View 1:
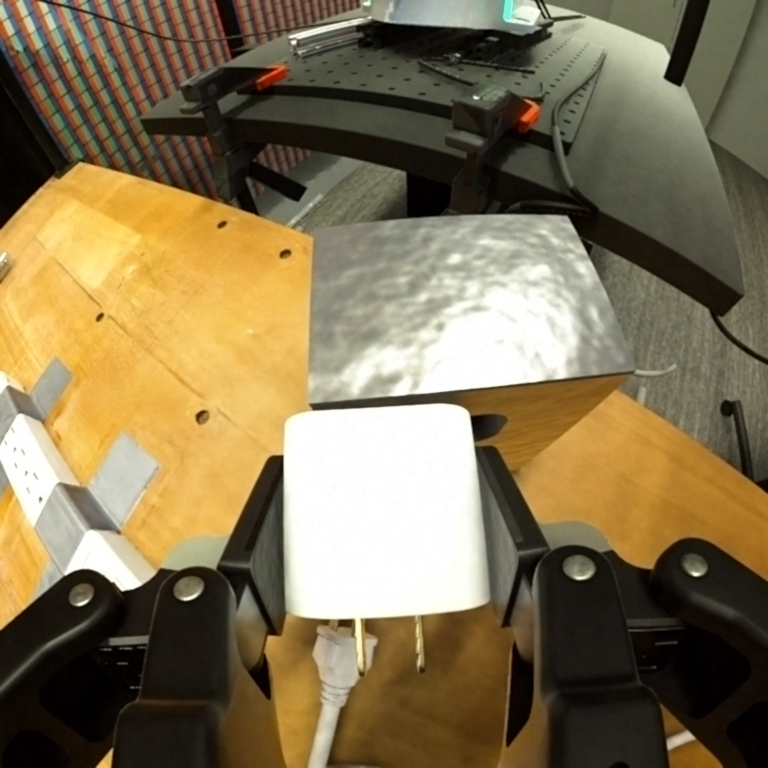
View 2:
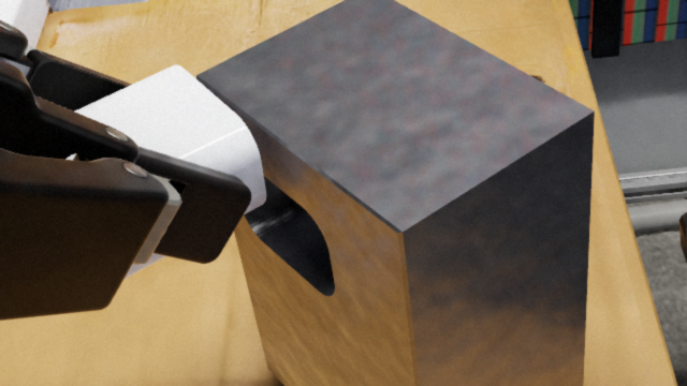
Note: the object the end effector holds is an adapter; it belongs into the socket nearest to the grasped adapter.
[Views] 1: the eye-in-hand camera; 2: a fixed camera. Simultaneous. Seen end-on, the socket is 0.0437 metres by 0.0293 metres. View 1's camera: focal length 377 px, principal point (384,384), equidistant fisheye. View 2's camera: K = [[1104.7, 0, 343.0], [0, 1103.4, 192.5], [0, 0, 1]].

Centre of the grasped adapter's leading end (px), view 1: (377,428)
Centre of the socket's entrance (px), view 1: (434,435)
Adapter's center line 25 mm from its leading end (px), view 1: (383,533)
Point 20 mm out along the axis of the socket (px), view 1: (442,500)
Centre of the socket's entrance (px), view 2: (281,225)
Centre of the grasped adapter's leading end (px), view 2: (218,133)
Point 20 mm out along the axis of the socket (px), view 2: (217,263)
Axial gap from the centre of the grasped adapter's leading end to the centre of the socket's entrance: 4 mm
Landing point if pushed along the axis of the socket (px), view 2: (232,126)
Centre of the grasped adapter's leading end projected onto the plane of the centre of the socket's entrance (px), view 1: (376,412)
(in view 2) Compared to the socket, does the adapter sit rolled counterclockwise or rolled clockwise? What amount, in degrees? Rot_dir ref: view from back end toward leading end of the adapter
3 degrees clockwise
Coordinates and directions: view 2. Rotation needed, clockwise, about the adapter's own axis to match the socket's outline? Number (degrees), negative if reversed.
-3
